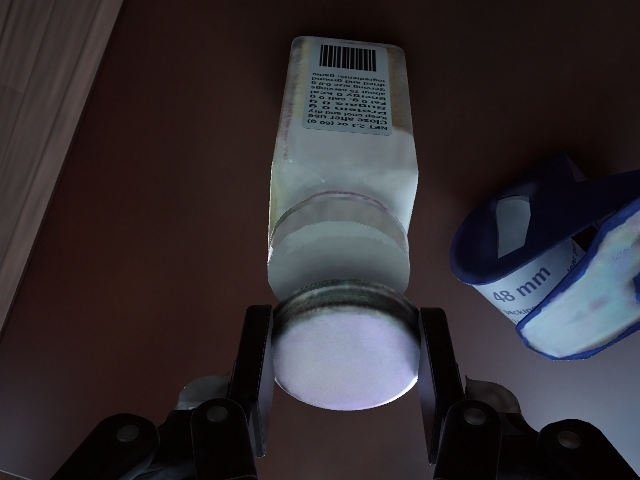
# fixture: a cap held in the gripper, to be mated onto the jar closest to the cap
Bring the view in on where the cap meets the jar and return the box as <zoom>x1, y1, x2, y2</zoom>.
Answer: <zoom>170, 110, 500, 440</zoom>
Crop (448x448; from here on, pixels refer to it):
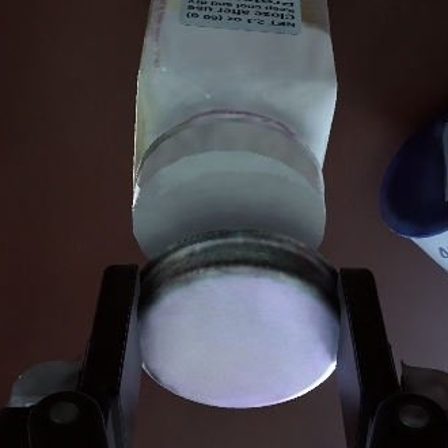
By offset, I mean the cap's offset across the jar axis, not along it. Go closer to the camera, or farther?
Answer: Closer.
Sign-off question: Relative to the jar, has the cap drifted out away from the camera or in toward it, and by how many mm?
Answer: Out away from the camera, 18 mm
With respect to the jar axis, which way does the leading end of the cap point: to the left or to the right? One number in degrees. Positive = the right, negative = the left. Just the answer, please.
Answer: 0
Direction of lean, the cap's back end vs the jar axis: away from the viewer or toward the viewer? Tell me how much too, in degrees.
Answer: 1 degree toward
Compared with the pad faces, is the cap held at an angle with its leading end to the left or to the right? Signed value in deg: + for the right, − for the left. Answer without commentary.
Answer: 0
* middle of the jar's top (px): (228, 225)
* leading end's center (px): (238, 305)
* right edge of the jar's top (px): (326, 227)
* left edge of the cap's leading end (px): (131, 302)
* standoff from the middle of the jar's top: 5 mm
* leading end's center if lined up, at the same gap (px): (227, 241)
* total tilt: 1 degree
